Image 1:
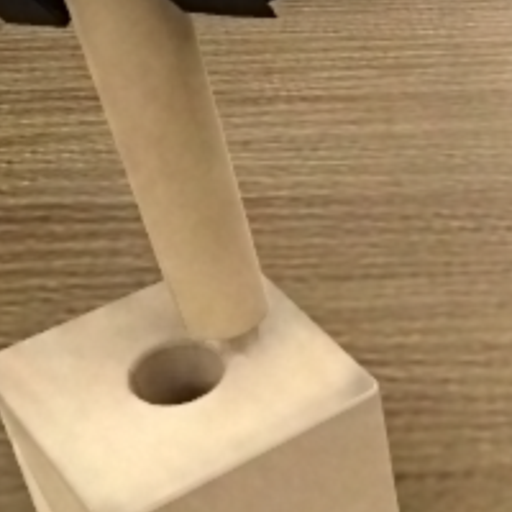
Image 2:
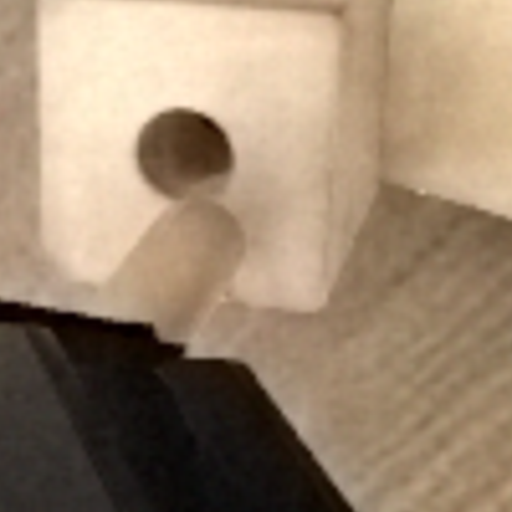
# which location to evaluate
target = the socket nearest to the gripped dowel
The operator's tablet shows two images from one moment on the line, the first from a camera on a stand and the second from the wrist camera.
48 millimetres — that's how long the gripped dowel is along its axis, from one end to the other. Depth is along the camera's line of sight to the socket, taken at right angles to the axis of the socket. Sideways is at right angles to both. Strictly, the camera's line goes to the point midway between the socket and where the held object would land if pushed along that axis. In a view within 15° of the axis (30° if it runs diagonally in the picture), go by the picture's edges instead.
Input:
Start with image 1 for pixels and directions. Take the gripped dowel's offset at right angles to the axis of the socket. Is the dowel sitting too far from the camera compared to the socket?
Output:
Yes

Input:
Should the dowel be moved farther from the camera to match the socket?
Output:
No

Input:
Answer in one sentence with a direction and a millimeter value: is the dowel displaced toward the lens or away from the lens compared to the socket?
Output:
It is displaced 4.4 mm away from the lens.

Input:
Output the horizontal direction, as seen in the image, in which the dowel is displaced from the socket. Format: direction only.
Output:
right
